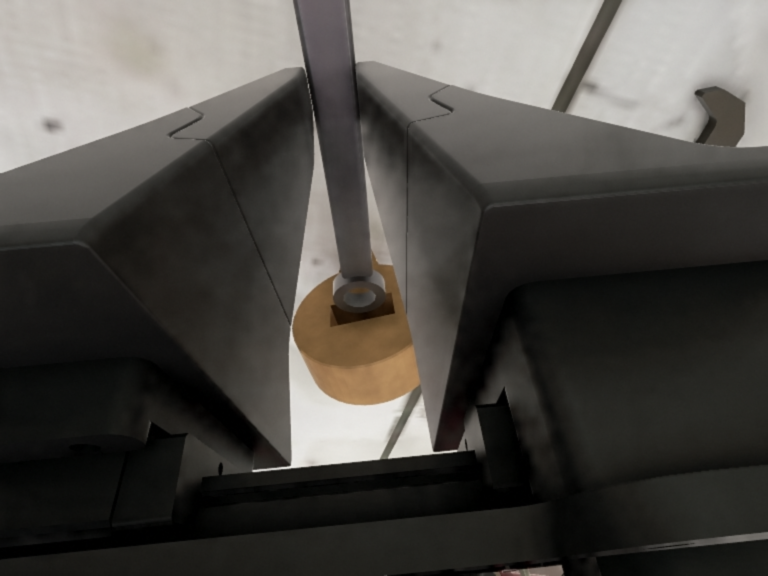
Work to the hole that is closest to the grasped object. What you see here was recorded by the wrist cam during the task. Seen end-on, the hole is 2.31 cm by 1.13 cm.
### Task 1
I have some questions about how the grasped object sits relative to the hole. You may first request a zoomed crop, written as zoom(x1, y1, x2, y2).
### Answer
zoom(280, 80, 530, 330)
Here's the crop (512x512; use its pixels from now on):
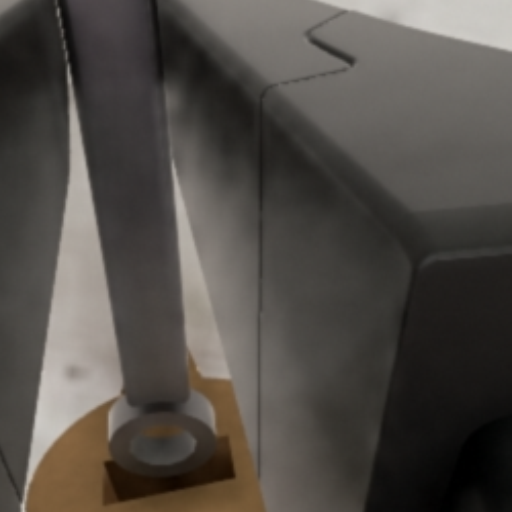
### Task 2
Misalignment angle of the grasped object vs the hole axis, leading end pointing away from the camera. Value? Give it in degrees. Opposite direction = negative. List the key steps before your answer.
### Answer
If it were straight, the grasped object would be seen about 48° from end-on
It's seen about 35° from end-on
Its back end leans 48 - 35 = 13° nearer to the camera, so its leading end points further from the camera
Final answer: 13
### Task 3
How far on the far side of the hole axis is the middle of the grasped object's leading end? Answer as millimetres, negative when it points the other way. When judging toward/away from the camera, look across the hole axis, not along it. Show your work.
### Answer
Leading end at (166,462), hole at (167,469)
Gap along the axis ≈ 1.7 mm
Pushed straight in, it lands at (168,469)
Its miss has a component of 0.3 px nearer to the camera
Scale that way ≈ 3.84 px/mm
Offset = 0.3 / 3.84 = 0.1 mm
Final answer: -0.1
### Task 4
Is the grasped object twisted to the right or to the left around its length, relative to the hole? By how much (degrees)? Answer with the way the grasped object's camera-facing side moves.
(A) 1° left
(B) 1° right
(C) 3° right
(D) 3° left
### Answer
D
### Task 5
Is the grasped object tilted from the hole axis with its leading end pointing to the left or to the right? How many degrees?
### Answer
left, 5°
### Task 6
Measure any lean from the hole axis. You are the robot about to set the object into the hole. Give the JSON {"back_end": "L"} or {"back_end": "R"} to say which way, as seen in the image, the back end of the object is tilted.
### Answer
{"back_end": "R"}
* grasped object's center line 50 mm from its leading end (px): (133,237)
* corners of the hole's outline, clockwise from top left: (103,461), (228,434), (235,478), (102,506)
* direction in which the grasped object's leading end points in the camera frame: [0.04, 0.61, 0.79]
